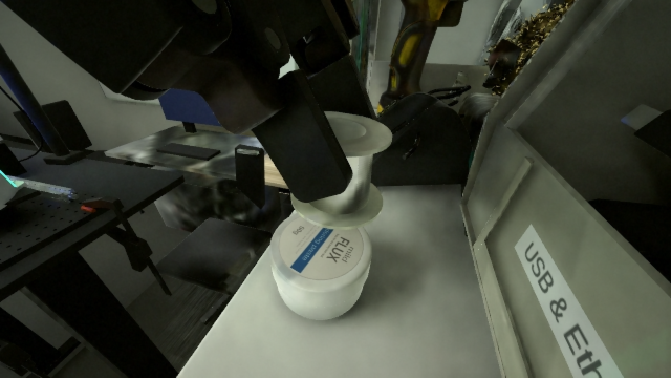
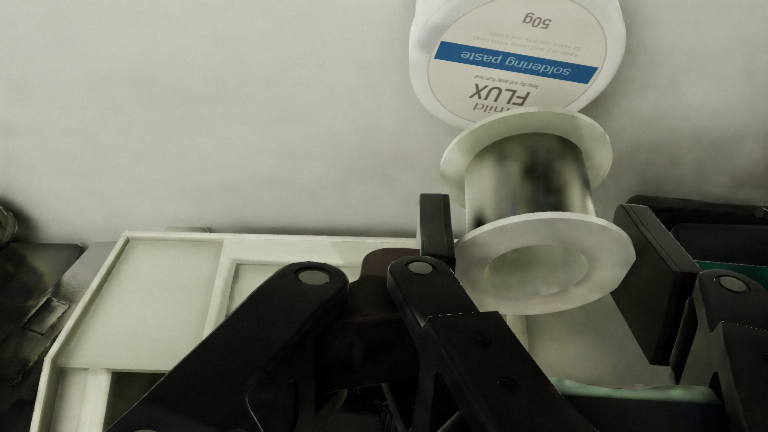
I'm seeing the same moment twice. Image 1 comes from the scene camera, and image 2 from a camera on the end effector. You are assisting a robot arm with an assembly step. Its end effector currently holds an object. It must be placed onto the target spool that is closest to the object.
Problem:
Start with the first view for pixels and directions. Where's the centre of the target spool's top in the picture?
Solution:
(321, 240)

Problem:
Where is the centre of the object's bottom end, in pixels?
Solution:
(336, 196)

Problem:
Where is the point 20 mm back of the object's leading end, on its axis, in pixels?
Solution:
(338, 158)

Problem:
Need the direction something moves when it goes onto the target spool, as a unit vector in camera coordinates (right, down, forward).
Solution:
[-0.02, 0.83, 0.55]

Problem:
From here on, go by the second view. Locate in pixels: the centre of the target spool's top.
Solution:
(514, 66)

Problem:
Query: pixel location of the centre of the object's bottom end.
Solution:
(523, 166)

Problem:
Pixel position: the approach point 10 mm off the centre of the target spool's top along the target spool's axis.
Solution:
(517, 90)

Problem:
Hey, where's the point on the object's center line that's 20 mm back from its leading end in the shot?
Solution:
(530, 228)

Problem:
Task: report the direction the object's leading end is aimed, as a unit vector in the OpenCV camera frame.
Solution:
[0.04, -0.81, 0.59]

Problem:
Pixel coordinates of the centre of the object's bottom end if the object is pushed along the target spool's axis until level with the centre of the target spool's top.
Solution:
(514, 87)

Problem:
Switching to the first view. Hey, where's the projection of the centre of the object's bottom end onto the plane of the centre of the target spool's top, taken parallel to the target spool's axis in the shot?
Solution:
(335, 242)

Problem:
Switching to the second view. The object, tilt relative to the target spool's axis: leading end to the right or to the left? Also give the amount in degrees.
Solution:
0°

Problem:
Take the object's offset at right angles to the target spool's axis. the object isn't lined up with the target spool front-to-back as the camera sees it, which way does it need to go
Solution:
forward, toward the camera

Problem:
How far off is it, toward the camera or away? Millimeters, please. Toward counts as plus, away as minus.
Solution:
-7.8 mm

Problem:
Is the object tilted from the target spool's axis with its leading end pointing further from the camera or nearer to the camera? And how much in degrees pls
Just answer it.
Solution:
nearer, 1°

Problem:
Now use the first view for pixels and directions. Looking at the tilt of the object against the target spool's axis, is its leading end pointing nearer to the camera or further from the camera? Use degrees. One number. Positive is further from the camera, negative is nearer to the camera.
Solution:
0
